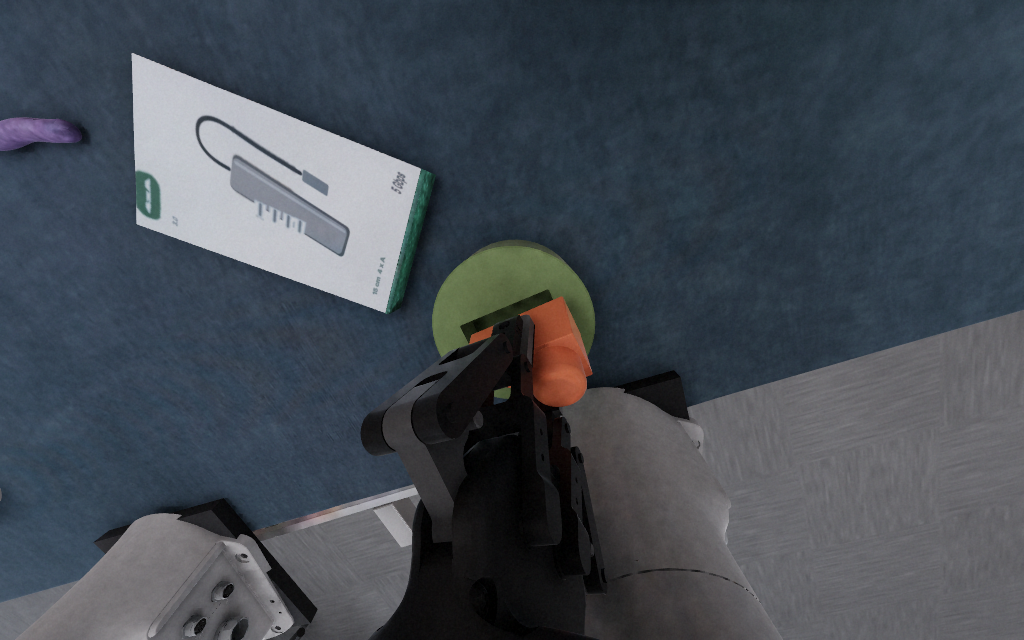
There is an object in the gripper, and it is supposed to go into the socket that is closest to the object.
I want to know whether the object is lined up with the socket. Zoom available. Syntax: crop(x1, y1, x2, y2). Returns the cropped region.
crop(370, 200, 620, 450)
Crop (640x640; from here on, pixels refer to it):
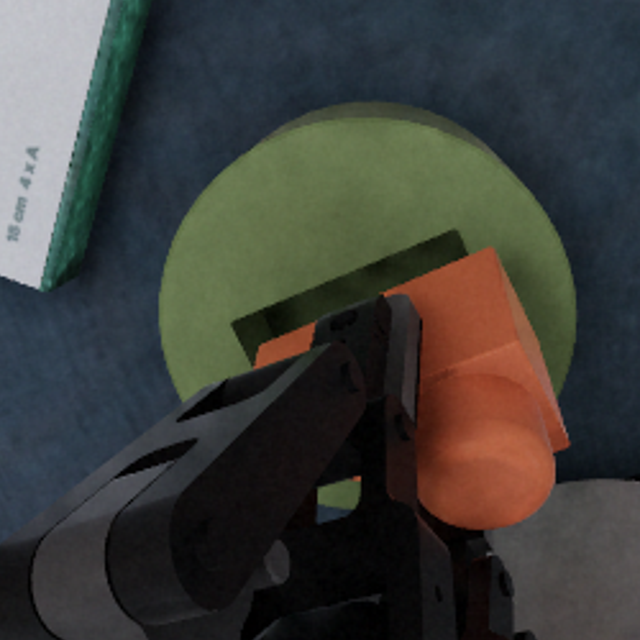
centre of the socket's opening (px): [365, 331]
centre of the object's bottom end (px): [397, 343]
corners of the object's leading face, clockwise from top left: [256, 345], [492, 243], [539, 342], [316, 428]
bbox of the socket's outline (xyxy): [228, 227, 503, 426]
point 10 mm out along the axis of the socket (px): [364, 345]
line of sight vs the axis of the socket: 21°
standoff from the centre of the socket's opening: 14.2 mm
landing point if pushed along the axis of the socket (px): [397, 324]
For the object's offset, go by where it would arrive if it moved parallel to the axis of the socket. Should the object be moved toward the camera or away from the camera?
away from the camera
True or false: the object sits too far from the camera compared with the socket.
False
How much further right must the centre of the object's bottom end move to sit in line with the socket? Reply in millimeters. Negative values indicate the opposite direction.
-8.3
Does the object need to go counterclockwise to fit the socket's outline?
No
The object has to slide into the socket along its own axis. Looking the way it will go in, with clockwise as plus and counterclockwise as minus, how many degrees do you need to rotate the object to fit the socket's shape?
+3°
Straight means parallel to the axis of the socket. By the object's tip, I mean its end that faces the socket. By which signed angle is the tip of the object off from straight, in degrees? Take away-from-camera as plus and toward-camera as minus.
-14°
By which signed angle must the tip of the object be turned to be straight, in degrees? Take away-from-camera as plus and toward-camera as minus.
+14°
